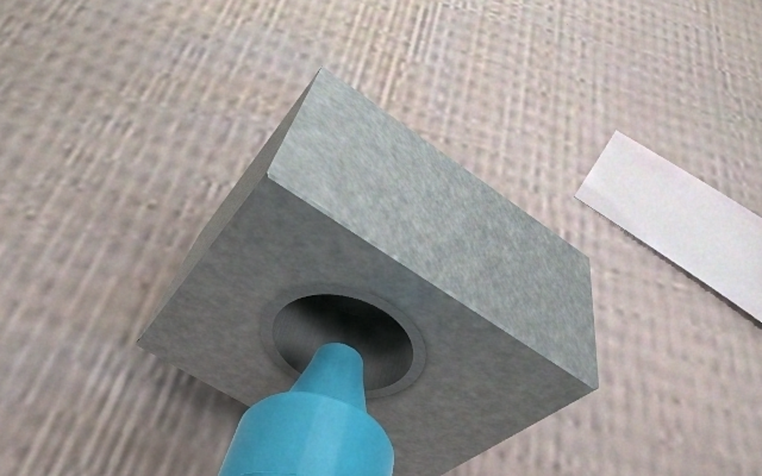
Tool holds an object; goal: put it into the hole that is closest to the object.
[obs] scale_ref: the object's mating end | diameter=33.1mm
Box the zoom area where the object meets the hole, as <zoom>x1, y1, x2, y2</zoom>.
<zoom>240, 190, 500, 450</zoom>
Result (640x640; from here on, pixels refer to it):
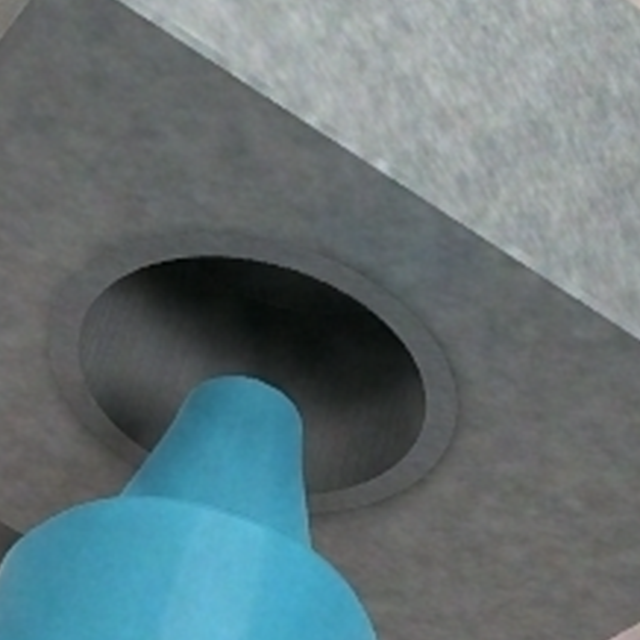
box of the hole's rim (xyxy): [78, 256, 425, 495]
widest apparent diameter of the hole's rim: 356 px
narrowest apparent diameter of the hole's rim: 226 px
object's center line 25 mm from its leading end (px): (186, 626)
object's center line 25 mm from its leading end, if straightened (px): (180, 638)
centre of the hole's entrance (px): (249, 383)
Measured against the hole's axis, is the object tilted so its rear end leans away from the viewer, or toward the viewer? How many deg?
toward, 5°
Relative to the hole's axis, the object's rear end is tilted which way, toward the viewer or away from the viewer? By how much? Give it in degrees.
toward, 5°
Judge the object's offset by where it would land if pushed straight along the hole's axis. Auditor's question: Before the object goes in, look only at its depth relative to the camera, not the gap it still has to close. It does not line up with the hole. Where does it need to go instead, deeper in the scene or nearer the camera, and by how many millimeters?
Deeper in the scene, 1.9 mm
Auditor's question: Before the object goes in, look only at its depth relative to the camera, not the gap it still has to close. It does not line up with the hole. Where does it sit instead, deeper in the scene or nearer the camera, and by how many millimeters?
Nearer the camera, 1.9 mm
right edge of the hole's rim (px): (421, 431)
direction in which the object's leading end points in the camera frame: [0.15, -0.59, 0.80]
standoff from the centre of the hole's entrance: 5.2 mm
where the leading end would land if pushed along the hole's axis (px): (256, 372)
